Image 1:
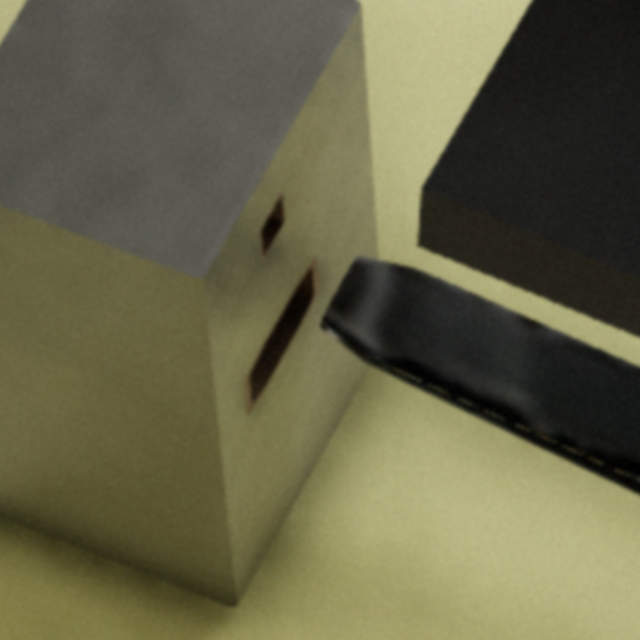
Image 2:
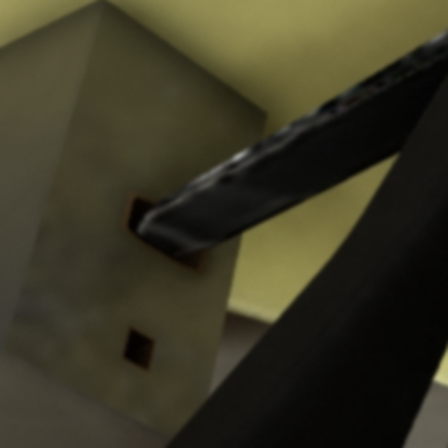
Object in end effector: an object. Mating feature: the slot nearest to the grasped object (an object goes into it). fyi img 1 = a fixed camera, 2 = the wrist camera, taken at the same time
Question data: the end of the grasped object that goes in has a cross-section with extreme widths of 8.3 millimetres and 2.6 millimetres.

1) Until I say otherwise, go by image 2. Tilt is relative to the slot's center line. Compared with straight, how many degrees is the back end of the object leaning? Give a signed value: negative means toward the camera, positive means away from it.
+6°
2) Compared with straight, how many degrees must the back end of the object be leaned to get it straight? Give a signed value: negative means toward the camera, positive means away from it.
-6°
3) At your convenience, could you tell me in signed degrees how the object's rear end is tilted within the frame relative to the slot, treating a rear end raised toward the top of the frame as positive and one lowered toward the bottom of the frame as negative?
+6°
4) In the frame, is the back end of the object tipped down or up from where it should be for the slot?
up
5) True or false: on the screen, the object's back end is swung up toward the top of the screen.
True
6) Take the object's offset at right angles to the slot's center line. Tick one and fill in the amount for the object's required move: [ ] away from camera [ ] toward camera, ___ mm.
Away from camera, 4.5 mm
